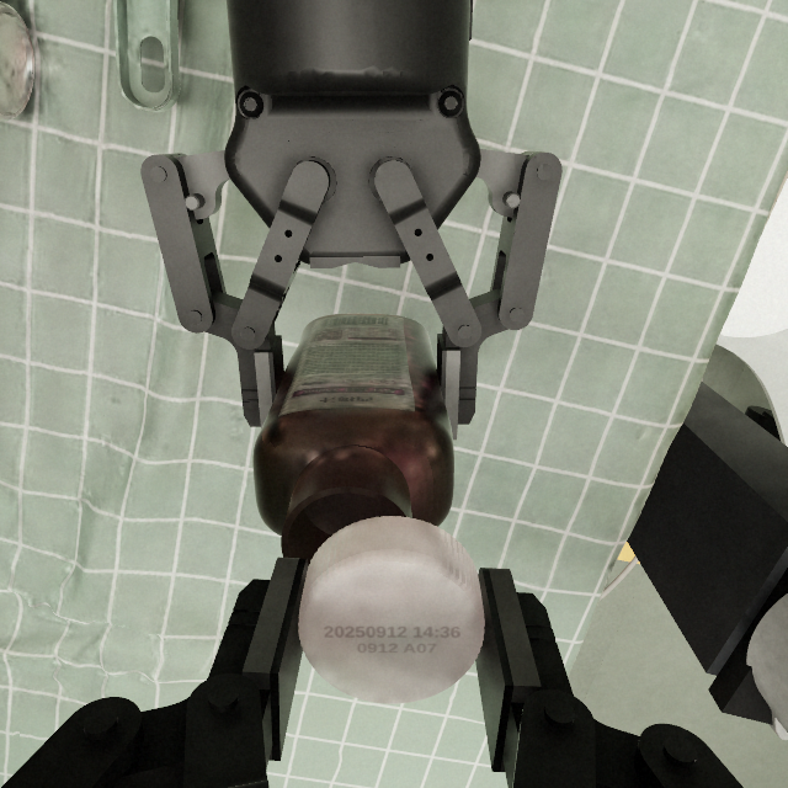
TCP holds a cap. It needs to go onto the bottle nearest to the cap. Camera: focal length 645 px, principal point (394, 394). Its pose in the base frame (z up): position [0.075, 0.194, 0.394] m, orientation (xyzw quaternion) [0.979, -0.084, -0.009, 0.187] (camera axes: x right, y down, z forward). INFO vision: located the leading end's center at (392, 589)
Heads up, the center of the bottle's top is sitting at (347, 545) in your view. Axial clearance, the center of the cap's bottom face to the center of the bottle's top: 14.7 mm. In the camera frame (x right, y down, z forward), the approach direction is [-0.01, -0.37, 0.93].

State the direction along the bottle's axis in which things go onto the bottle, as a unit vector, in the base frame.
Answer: [0.00, 0.00, -1.00]

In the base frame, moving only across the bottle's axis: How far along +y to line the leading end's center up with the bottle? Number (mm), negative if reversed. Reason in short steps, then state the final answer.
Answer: Move right ≈ -11.4 mm, along [0.98, -0.21, 0.00]
Move farther from the camera ≈ -1.9 mm, along [-0.21, -0.98, 0.00]
y: -11.4 × -0.21 + -1.9 × -0.98 = 4.3 mm
=> 4.3

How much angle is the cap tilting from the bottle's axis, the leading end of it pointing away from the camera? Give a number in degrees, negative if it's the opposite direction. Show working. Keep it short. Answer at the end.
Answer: Leading end at (392, 589)
10 mm back along its center line: (391, 618)
If it were straight, that would be at (392, 618)
The difference has a component of 0.0 px farther from the camera
At about 3.58 px/mm, that's 0.0 / 3.58 = 0.0 mm
Its tail end leans asin(0.0 / 10) = 0° that way
=> 0

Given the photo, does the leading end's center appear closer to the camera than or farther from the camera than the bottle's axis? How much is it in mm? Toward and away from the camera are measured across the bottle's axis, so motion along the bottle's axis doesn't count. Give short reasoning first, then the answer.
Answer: Leading end at (392, 589), bottle at (347, 545)
Gap along the axis ≈ 14.7 mm
Pushed straight on, it lands at (391, 553)
Its miss has a component of 6.2 px farther from the camera
Scale that way ≈ 3.25 px/mm
Offset = 6.2 / 3.25 = 1.9 mm
=> 1.9 mm farther

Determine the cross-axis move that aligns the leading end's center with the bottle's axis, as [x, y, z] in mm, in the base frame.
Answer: [-10.7, 4.3, 0.0]

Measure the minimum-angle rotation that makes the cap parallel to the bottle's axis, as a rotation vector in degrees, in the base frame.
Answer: [0, 1, 0]
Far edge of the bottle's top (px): (346, 600)
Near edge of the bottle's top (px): (349, 486)
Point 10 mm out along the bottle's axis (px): (345, 569)
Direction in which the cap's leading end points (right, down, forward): [0.01, -0.37, 0.93]
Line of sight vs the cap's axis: 38°
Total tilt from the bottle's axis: 1°
